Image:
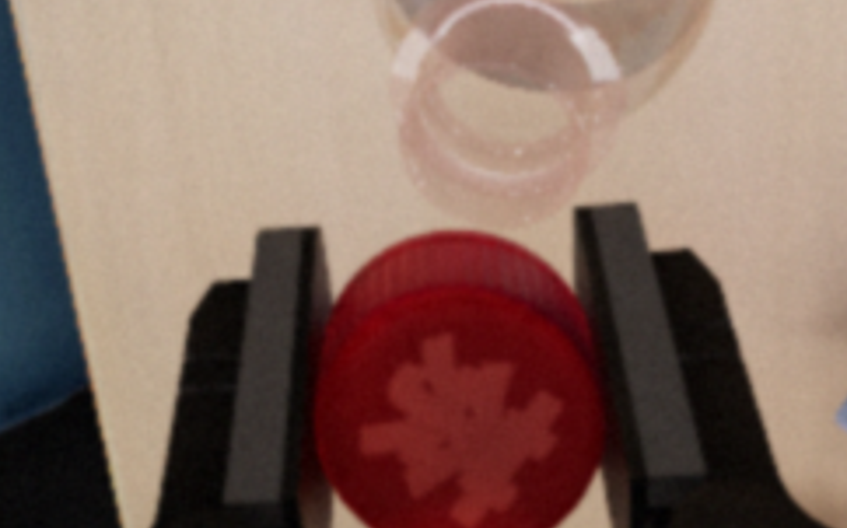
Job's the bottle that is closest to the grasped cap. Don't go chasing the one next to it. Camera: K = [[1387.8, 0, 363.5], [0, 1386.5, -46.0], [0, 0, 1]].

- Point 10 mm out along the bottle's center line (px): (482, 185)

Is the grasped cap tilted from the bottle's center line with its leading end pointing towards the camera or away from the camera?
Away

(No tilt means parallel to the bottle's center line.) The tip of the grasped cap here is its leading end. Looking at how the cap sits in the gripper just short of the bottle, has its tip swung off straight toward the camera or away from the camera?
Its tip has swung 15° away from the camera.
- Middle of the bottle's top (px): (492, 147)

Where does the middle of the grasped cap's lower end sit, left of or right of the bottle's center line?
Right

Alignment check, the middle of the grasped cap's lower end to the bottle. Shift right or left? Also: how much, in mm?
Left, 2 mm
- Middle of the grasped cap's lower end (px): (457, 359)
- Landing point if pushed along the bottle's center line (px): (495, 195)
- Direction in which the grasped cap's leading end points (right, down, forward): [0.05, -0.13, 0.99]

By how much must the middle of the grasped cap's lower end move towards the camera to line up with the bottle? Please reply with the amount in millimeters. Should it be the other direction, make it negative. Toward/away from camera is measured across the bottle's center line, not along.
7

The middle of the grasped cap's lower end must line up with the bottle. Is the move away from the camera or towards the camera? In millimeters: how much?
Towards, 7 mm
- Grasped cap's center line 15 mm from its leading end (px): (460, 422)
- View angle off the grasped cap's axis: 23°

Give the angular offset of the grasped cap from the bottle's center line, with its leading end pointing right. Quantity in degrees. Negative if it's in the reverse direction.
-6
